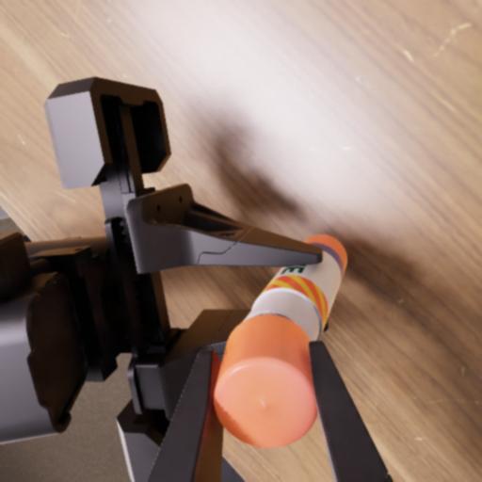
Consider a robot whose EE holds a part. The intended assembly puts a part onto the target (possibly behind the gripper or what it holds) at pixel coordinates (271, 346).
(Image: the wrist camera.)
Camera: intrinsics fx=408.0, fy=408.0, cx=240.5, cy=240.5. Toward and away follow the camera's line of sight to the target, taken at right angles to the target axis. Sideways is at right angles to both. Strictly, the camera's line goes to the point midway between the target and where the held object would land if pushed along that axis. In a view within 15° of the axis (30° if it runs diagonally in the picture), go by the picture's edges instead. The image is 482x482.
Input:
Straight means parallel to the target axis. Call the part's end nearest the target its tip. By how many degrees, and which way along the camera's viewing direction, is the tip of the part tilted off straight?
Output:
7° away from the camera

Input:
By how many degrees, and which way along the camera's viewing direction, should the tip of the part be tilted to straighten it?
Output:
7° toward the camera

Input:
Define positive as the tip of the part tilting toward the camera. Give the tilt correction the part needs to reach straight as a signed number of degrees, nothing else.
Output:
7

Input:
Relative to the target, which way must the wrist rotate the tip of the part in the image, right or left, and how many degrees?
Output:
Right, 13 degrees

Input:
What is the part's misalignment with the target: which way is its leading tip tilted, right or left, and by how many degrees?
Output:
Left, 13 degrees

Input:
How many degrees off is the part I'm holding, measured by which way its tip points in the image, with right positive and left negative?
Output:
-13°
